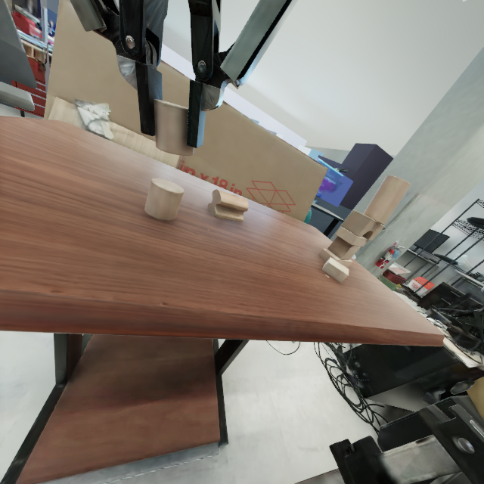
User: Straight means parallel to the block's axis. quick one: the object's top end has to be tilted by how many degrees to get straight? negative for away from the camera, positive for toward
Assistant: -5°
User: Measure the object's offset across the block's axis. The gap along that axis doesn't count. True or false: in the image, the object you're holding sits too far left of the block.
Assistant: True
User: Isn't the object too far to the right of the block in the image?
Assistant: No
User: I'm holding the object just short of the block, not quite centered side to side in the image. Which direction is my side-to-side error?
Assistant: Leftward.
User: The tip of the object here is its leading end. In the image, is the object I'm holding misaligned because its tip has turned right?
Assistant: Yes
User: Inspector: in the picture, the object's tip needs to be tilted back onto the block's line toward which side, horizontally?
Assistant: Left
